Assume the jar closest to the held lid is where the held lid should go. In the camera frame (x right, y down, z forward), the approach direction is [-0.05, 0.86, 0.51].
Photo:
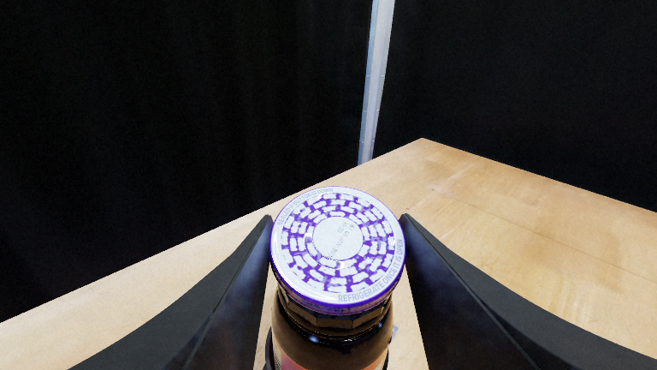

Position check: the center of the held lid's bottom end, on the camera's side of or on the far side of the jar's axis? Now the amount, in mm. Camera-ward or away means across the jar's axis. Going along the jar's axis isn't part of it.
Far side, 0.5 mm
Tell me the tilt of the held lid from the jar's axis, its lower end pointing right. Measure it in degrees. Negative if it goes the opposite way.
-1
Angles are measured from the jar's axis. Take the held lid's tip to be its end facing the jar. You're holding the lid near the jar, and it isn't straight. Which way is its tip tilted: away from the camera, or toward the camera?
away
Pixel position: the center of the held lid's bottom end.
[337, 244]
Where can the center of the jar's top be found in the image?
[336, 266]
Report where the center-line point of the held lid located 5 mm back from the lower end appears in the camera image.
[337, 239]
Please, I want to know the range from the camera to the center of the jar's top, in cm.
14.8 cm
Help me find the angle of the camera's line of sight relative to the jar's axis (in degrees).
43°
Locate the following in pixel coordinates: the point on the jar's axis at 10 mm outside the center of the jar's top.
[337, 253]
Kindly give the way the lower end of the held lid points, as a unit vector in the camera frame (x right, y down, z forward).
[-0.04, 0.68, 0.74]
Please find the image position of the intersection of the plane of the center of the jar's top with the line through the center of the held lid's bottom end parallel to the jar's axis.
[335, 266]
